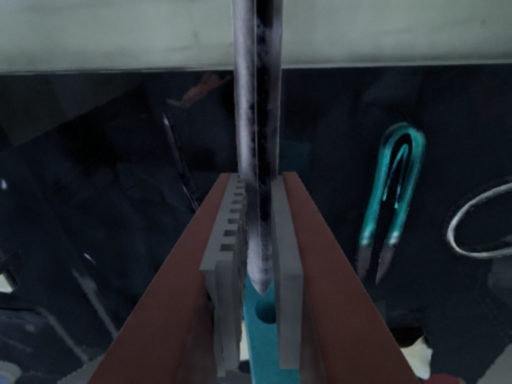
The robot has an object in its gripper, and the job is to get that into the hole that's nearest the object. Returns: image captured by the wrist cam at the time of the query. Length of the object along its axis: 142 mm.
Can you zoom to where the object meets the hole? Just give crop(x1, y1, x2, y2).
crop(190, 200, 350, 360)
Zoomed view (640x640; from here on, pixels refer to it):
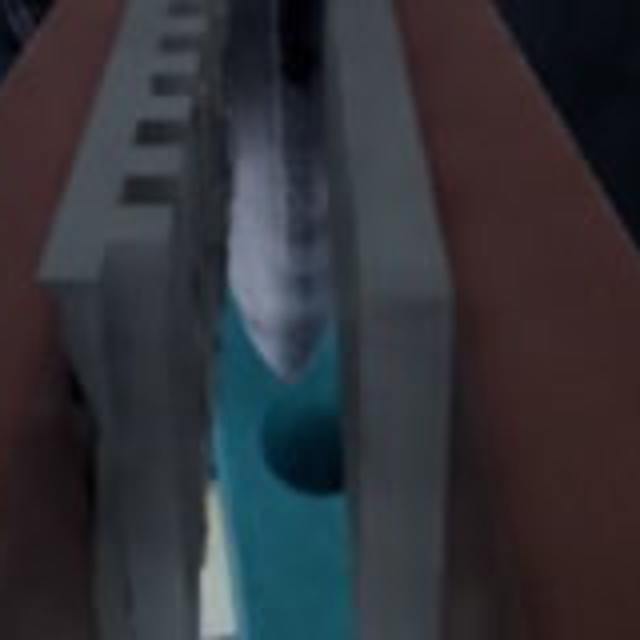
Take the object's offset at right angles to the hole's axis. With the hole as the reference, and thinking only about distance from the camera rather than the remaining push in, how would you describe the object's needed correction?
Closer to the camera
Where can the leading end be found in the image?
[292, 376]
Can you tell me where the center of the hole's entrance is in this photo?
[316, 437]
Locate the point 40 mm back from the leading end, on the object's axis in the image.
[280, 32]
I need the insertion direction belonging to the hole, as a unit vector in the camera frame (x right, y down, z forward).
[0.02, 0.84, 0.55]
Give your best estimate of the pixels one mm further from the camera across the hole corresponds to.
9.8
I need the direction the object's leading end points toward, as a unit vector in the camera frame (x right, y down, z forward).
[0.03, 0.83, 0.56]
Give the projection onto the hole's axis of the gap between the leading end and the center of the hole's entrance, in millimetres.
4.9 mm
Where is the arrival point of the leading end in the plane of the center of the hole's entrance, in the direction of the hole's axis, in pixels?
[292, 408]
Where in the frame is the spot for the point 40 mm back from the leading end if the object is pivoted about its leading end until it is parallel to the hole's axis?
[287, 26]
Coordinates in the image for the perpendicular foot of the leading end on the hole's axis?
[317, 404]
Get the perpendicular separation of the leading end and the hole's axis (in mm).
3.7 mm
